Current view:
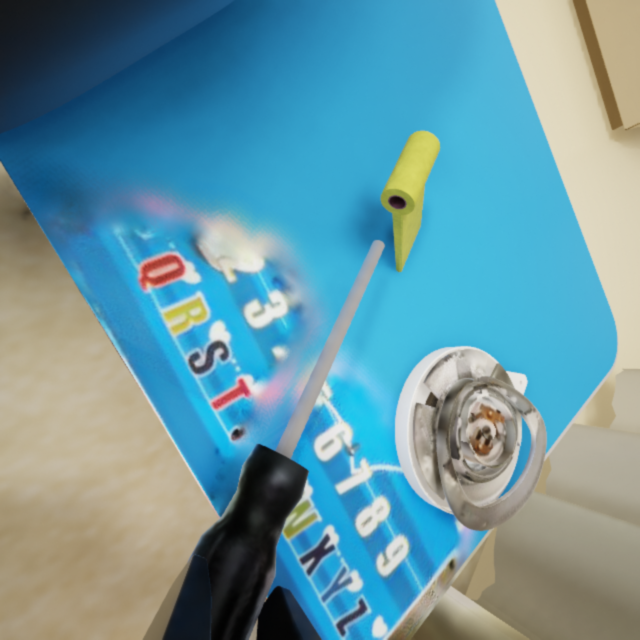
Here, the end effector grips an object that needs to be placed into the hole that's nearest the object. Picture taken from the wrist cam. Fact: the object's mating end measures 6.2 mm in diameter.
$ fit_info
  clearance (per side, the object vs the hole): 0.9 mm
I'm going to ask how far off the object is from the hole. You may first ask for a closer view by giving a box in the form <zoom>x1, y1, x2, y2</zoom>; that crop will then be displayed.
<zoom>300, 160, 460, 320</zoom>
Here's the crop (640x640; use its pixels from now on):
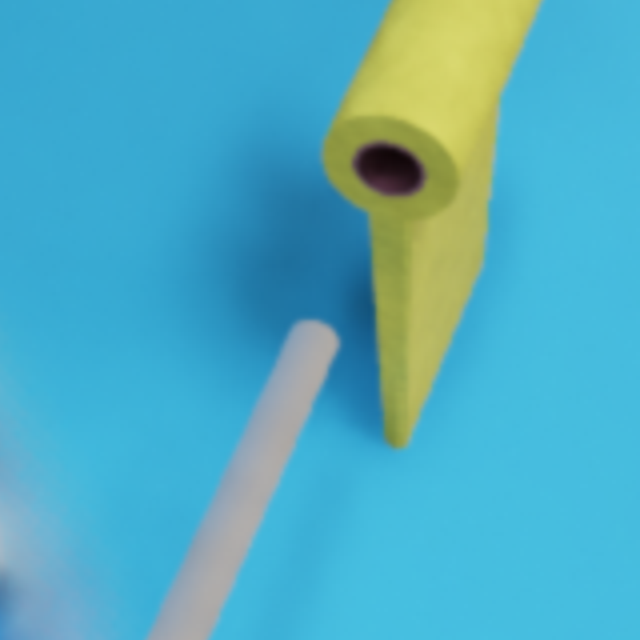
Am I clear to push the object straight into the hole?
Not yet. Swing the object's rear end 9° to the far side, pivoting on its leading end. Move the object 5.5 mm to the near side. Then push it straight in.
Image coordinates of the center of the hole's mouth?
(389, 169)
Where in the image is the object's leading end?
(315, 336)
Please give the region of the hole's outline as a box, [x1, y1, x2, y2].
[357, 145, 420, 193]
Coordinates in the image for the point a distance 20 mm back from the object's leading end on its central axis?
(261, 457)
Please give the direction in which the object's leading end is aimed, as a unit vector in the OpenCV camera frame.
[0.39, -0.80, 0.46]
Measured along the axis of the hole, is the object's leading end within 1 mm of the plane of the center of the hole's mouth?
no
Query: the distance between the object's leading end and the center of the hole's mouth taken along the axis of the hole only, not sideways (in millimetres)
22.3
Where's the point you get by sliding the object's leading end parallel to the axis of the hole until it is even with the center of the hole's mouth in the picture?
(378, 198)
